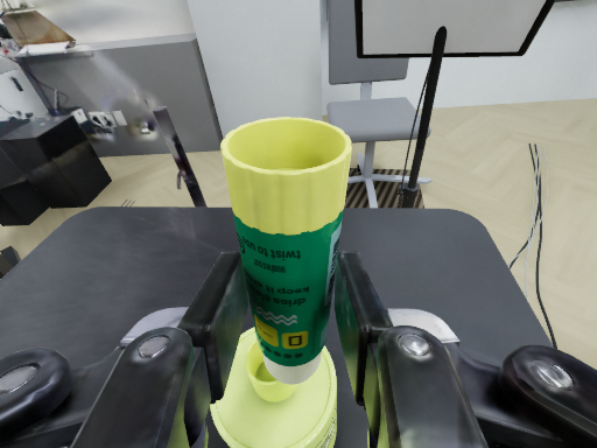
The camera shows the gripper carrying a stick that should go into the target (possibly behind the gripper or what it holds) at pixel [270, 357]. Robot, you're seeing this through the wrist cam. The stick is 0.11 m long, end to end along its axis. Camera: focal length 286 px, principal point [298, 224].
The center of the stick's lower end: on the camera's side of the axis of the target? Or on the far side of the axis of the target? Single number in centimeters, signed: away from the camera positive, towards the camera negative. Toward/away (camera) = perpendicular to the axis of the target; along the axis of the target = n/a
-1.9
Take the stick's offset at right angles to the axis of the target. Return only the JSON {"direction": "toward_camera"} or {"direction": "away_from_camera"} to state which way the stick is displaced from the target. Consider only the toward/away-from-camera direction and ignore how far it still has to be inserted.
{"direction": "toward_camera"}
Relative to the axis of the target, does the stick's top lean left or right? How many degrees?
4° right
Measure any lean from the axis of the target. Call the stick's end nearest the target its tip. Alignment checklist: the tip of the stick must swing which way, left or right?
right
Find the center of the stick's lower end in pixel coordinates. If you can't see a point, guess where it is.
[292, 357]
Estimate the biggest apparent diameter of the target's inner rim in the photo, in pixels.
49
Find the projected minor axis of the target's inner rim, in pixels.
44
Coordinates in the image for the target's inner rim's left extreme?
[247, 365]
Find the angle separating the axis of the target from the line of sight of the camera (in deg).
26
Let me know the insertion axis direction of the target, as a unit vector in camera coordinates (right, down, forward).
[0.08, 0.75, 0.66]
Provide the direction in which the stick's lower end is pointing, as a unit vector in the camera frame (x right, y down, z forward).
[0.00, 0.76, 0.65]
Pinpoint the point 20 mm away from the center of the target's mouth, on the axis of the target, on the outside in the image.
[265, 341]
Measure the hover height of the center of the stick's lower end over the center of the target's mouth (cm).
3.2
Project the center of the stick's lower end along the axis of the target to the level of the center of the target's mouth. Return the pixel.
[297, 383]
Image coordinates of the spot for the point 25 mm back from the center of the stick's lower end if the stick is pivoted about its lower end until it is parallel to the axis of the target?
[287, 331]
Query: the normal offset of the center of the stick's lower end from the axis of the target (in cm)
2.2
